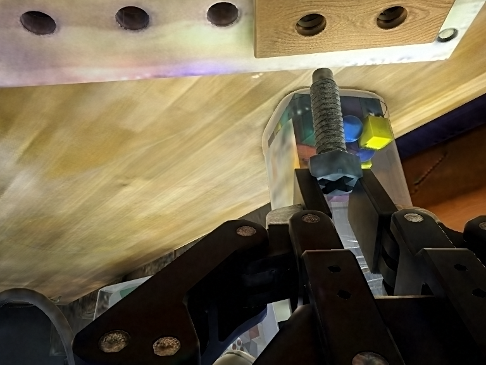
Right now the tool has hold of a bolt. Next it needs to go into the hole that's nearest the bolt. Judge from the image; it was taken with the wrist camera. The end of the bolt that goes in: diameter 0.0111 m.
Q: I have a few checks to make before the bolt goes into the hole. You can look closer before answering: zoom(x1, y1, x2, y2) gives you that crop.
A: zoom(190, 0, 440, 250)
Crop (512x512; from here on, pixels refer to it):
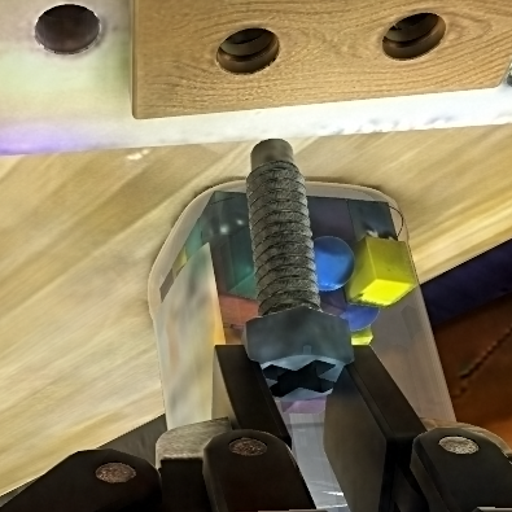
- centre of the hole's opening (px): (248, 52)
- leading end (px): (271, 150)
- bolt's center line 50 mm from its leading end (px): (296, 375)
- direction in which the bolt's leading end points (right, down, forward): [-0.01, -0.89, 0.45]
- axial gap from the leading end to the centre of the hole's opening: 30.5 mm
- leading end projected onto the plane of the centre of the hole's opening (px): (247, 34)
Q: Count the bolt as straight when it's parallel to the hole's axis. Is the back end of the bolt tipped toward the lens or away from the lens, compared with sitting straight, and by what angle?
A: Toward the lens, 3°
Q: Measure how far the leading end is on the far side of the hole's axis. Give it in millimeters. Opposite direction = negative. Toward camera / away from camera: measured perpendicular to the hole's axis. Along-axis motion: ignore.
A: -5.3
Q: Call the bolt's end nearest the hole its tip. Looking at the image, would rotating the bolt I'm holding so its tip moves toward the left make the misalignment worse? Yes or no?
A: No
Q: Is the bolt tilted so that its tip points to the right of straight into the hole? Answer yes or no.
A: yes
